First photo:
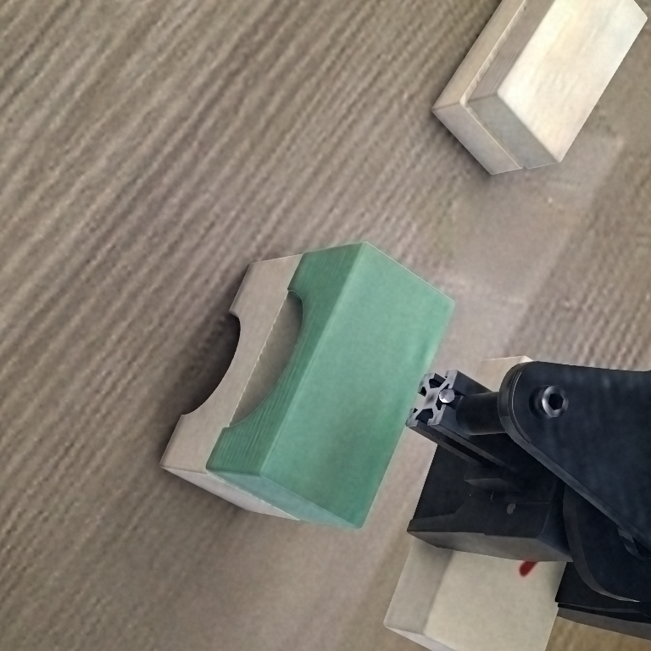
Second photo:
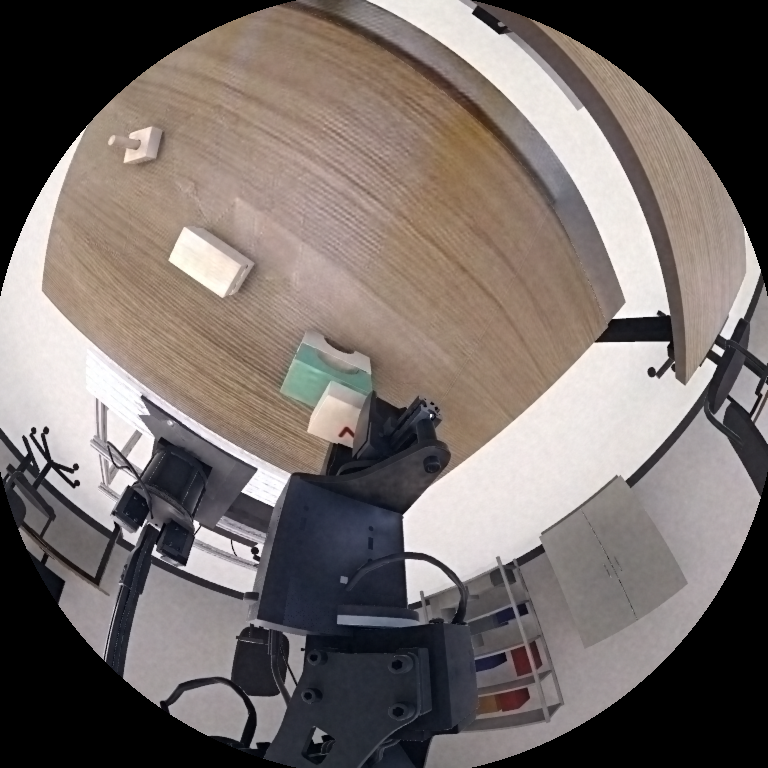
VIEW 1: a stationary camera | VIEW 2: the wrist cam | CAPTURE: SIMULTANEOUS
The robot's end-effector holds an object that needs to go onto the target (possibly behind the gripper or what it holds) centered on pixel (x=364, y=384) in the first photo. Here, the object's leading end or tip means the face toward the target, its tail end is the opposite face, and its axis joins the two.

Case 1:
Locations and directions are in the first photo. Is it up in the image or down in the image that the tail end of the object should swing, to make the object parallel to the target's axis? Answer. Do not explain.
Down
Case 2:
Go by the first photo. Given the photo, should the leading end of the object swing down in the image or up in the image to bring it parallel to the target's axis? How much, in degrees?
Up, 2.9 deg
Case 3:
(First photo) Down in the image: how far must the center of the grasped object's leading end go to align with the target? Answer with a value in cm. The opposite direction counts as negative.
-2.66
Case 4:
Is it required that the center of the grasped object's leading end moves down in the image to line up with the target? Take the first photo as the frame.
No
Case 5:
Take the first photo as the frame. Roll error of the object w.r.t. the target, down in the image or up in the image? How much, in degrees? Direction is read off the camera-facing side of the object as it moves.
Down, 0.4 deg
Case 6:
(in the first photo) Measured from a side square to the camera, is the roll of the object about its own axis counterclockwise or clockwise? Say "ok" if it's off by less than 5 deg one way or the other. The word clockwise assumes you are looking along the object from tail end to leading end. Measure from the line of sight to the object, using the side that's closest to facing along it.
Clockwise
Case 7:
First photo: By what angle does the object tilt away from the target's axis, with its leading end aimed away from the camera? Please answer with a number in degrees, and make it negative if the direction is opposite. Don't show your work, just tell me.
1.3
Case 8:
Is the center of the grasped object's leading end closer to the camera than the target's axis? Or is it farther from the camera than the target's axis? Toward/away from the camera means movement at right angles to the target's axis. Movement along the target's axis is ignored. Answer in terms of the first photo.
Farther
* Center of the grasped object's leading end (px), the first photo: (483, 516)
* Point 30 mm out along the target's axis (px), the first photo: (441, 386)
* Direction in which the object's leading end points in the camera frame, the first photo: [-0.50, 0.08, 0.86]
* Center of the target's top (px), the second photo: (325, 393)
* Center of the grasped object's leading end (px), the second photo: (366, 418)
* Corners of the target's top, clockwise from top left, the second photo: (294, 358), (373, 394), (353, 424), (278, 392)
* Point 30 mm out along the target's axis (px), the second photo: (321, 420)
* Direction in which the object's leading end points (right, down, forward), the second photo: [-0.05, -0.54, 0.84]
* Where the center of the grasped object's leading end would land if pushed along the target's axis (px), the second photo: (364, 386)
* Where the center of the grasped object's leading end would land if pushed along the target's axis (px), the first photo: (389, 501)
